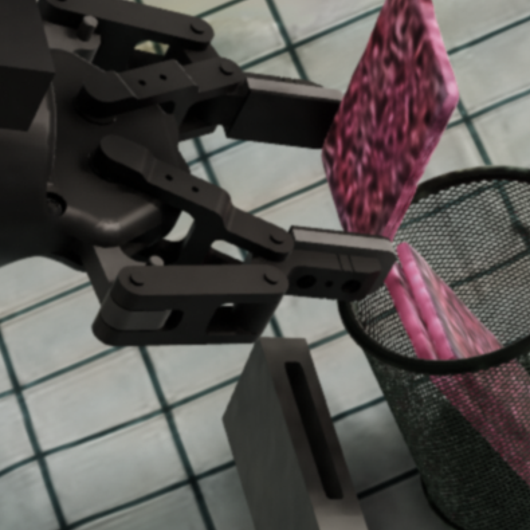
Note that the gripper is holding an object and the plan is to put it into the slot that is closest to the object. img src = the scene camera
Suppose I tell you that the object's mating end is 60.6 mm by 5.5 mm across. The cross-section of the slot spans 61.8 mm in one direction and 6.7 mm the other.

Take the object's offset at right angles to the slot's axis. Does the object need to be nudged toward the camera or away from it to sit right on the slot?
Toward it
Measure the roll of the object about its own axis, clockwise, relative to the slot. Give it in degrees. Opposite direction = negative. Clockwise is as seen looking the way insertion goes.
+0.7
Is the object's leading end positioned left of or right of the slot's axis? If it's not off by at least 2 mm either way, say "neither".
Left
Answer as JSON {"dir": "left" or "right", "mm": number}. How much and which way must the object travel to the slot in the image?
{"dir": "right", "mm": 19.3}
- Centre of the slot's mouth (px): [313, 429]
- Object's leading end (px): [344, 220]
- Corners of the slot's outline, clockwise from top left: [282, 361], [300, 361], [345, 499], [326, 499]
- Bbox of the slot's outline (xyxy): [282, 361, 345, 499]
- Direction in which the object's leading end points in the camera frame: [-0.33, 0.64, 0.69]
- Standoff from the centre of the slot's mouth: 66.4 mm
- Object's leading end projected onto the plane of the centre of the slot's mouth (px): [284, 355]
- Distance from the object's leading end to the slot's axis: 33.7 mm
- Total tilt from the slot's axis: 0.6°
